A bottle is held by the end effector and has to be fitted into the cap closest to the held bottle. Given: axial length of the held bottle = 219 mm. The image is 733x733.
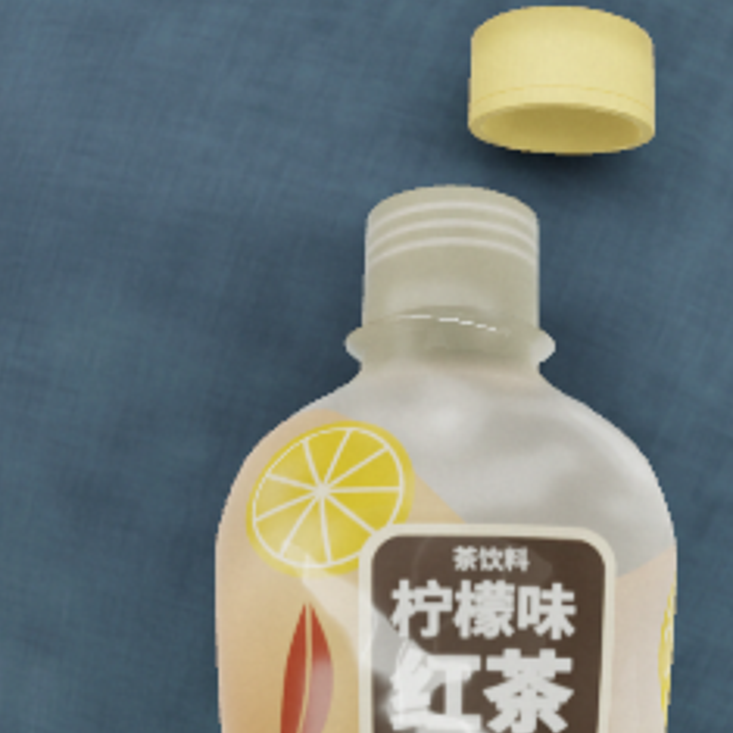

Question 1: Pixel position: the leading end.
[452, 225]
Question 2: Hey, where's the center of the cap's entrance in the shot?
[561, 130]
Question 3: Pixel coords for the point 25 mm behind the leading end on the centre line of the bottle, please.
[449, 372]
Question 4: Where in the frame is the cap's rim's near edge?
[566, 107]
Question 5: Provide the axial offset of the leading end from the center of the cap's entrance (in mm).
20.8
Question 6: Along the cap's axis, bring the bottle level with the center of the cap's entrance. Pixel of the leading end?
[454, 104]
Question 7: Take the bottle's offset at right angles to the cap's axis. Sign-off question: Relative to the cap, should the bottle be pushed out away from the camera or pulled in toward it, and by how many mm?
Out away from the camera, 13.7 mm
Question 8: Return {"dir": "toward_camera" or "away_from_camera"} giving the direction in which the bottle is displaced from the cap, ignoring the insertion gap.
{"dir": "toward_camera"}
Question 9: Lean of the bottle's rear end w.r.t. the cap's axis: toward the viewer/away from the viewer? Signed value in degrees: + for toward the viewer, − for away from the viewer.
16.0
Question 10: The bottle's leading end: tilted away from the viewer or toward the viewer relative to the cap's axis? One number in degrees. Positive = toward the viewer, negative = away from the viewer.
-16.0
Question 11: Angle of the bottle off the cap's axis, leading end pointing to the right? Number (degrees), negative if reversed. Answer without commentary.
-0.6
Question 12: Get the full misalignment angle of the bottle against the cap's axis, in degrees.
16.0
